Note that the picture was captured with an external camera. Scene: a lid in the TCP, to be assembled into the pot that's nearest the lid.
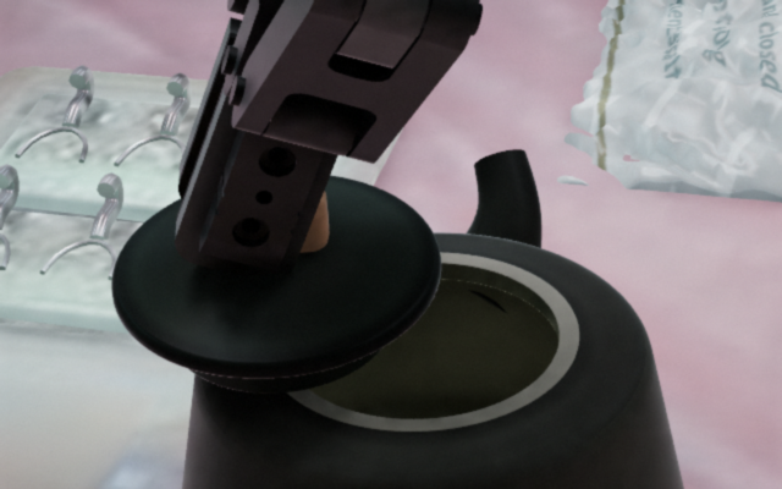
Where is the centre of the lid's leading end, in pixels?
(281, 322)
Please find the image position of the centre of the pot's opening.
(421, 337)
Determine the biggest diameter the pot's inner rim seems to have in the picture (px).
275 px
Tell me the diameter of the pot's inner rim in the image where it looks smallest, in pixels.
155 px
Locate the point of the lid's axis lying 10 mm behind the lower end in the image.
(277, 279)
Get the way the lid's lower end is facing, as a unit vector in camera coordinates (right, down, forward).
[0.06, 0.81, 0.58]
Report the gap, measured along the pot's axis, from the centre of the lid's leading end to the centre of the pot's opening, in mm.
3 mm
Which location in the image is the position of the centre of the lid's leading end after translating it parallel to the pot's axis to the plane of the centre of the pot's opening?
(283, 336)
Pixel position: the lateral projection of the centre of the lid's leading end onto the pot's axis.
(421, 323)
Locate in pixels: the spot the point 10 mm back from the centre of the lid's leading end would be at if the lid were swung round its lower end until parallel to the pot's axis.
(277, 277)
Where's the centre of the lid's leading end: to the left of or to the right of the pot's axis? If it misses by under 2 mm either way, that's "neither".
Left
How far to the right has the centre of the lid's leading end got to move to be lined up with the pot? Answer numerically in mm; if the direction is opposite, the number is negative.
26
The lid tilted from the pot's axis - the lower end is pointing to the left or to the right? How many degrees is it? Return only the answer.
Right, 1°
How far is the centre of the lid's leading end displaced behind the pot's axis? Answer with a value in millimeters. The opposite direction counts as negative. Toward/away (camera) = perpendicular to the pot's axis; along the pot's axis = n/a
4
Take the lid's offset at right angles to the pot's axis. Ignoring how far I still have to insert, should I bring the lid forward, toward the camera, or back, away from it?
I should bring it forward.
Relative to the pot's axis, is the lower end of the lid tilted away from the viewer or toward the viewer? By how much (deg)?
Away, 3°
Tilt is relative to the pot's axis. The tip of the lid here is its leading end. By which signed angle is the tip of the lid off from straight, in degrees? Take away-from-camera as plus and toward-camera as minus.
+3°
